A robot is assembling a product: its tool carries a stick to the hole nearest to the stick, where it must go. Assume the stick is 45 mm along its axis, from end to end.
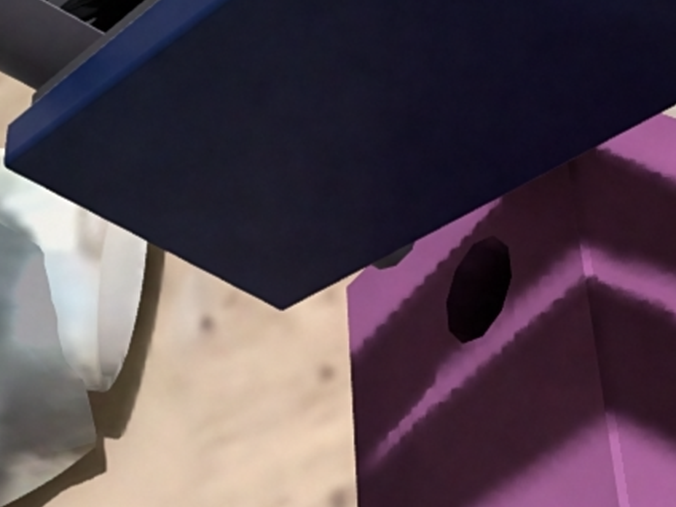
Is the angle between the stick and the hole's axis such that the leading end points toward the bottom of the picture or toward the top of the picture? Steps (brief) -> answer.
Leading end at [394, 235]
30 mm back along its center line: [92, 73]
If it were straight, that would be at [46, 128]
The difference has a component of 64.9 px toward the top of the picture
At about 13.63 px/mm, that's 64.9 / 13.63 = 4.8 mm
Its back end leans asin(4.8 / 30) = 9° that way, so its leading end points toward the bottom of the picture
Final answer: down
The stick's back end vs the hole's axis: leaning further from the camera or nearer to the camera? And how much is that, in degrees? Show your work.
If it were straight, the stick would be seen about 63° from end-on
It's seen about 54° from end-on
Its back end leans 63 - 54 = 9° nearer to the camera, so its leading end points further from the camera
Final answer: 9 degrees nearer
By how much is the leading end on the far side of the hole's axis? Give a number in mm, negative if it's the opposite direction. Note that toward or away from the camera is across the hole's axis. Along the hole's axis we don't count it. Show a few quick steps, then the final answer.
Leading end at [394, 235], hole at [477, 289]
Gap along the axis ≈ 10.5 mm
Pushed straight in, it lands at [507, 270]
Its miss has a component of 21.9 px nearer to the camera
Scale that way ≈ 6.35 px/mm
Offset = 21.9 / 6.35 = 3.4 mm
Final answer: -3.4
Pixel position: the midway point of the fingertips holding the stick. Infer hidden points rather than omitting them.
[164, 139]
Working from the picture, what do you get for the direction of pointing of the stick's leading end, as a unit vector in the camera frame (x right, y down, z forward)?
[0.82, 0.38, 0.42]
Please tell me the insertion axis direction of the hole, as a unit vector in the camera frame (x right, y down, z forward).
[0.93, 0.26, 0.26]
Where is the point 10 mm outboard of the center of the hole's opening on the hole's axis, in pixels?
[373, 257]
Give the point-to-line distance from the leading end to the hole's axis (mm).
4.1
